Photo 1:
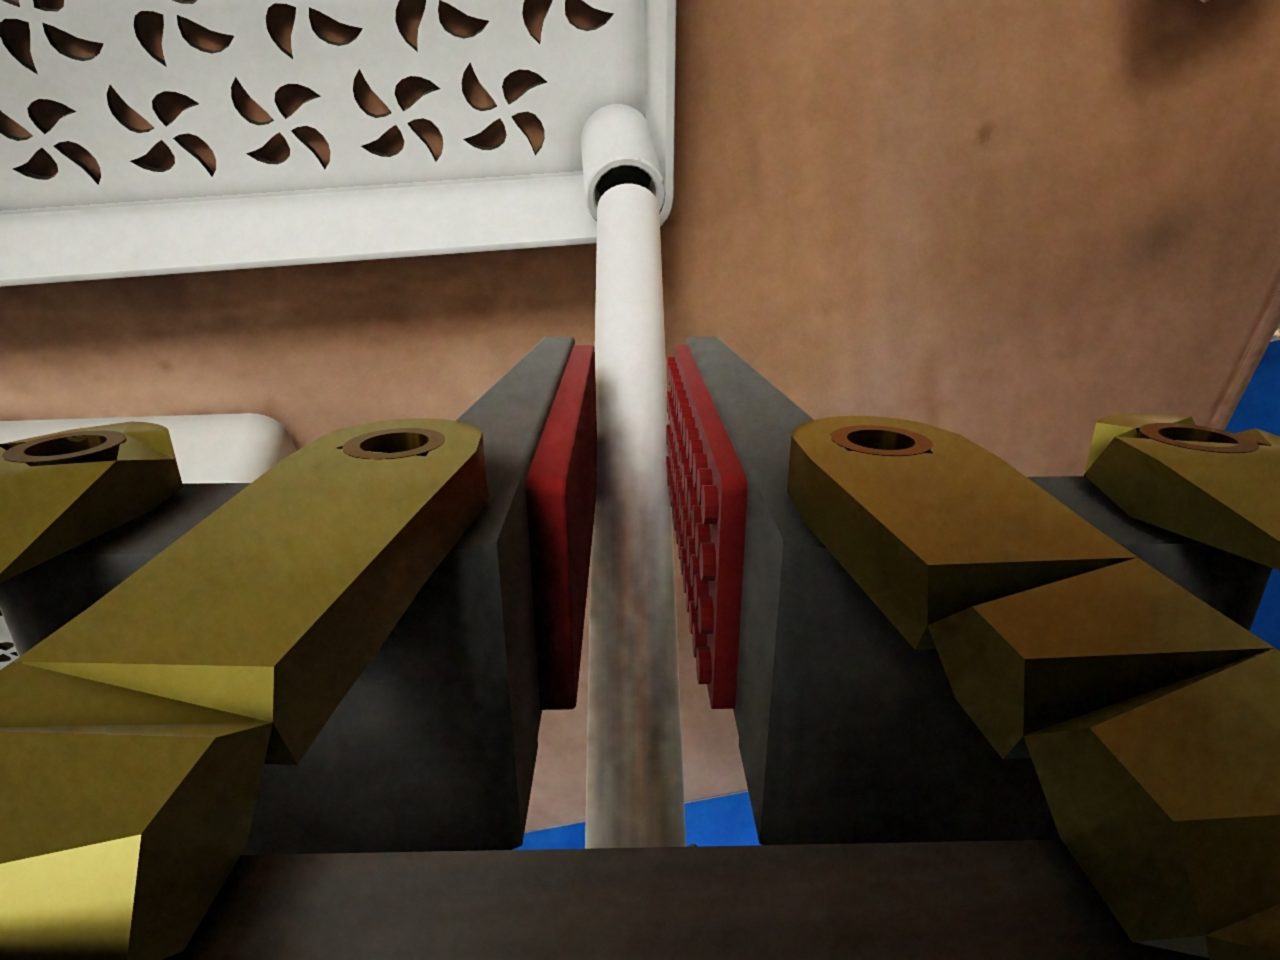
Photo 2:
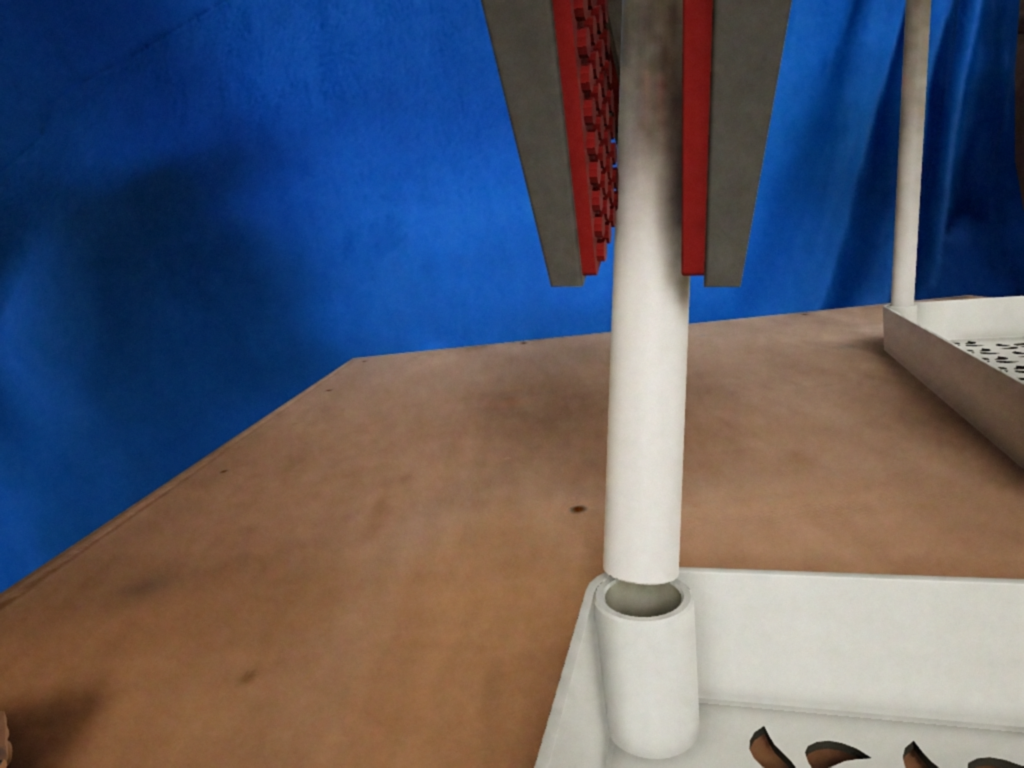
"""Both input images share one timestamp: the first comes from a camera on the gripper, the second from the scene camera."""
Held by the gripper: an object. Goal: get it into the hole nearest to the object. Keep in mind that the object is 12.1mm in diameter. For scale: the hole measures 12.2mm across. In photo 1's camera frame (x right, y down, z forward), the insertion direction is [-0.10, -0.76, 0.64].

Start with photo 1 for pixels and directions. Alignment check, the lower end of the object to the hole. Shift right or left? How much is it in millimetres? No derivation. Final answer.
Left, 0.1 mm

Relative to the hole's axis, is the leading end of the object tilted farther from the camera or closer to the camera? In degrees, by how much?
Closer, 11 degrees

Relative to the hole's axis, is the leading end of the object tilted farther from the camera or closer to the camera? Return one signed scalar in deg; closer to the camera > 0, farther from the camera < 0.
+11

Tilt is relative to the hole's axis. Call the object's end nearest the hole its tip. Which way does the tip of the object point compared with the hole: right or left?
Right

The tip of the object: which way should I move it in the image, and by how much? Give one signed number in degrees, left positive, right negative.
6°
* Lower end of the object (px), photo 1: [628, 208]
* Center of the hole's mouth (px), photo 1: [625, 196]
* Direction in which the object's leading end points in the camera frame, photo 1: [-0.02, -0.87, 0.49]
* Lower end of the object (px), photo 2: [640, 572]
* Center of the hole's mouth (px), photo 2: [642, 594]
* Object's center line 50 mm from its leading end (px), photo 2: [651, 266]
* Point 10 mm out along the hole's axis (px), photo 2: [638, 538]
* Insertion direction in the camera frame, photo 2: [0.10, 0.97, 0.20]
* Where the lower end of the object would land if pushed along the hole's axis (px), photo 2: [641, 593]
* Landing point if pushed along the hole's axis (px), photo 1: [626, 199]
